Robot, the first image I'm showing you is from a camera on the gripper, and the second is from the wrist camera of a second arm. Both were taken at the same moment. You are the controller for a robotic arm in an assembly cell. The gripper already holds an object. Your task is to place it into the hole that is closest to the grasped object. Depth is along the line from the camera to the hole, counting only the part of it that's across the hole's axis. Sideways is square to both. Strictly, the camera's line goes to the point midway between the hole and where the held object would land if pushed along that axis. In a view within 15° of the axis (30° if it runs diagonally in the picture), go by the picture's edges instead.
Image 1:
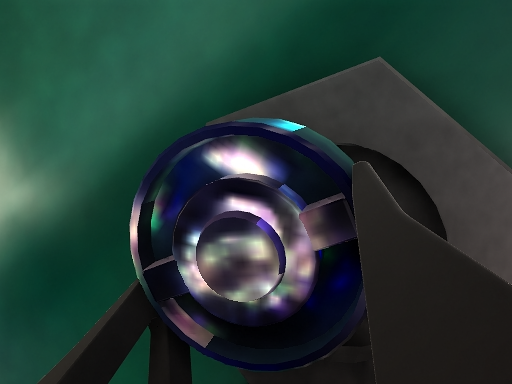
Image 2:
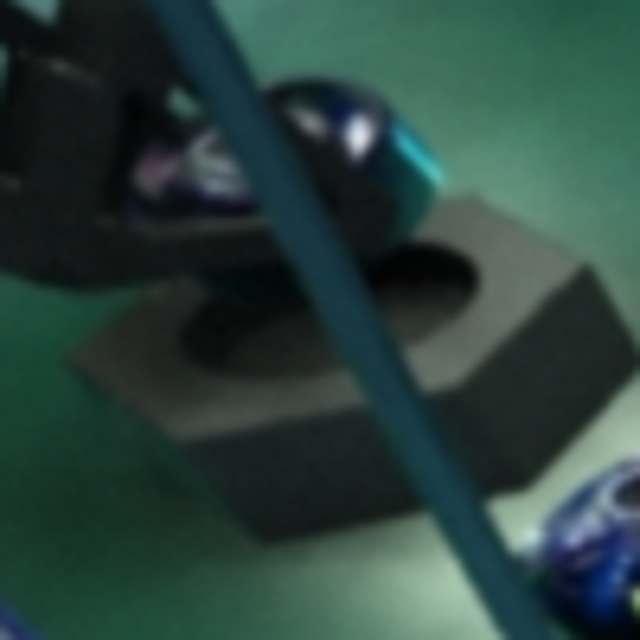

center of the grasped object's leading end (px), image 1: [264, 232]
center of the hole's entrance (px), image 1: [328, 252]
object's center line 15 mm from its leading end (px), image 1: [247, 249]
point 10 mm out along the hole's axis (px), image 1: [320, 258]
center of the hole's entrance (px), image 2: [333, 306]
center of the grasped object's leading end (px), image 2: [314, 217]
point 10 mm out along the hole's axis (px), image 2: [308, 272]
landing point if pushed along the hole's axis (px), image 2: [353, 273]
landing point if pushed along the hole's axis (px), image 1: [283, 226]
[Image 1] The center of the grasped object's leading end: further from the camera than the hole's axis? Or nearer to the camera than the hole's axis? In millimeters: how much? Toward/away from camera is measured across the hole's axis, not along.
further, 9.8 mm
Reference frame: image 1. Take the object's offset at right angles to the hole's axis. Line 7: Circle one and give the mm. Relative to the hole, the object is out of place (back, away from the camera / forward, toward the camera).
Back, away from the camera, 9.8 mm
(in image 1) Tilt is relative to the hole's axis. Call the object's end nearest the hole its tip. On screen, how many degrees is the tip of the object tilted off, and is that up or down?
11°, up
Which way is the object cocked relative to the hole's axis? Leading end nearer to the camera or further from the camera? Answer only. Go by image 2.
further
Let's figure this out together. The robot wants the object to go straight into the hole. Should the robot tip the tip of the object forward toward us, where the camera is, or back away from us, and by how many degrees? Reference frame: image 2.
Forward toward us, 4 degrees.
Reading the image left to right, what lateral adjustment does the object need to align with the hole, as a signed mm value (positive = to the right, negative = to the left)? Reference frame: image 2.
-8.5 mm
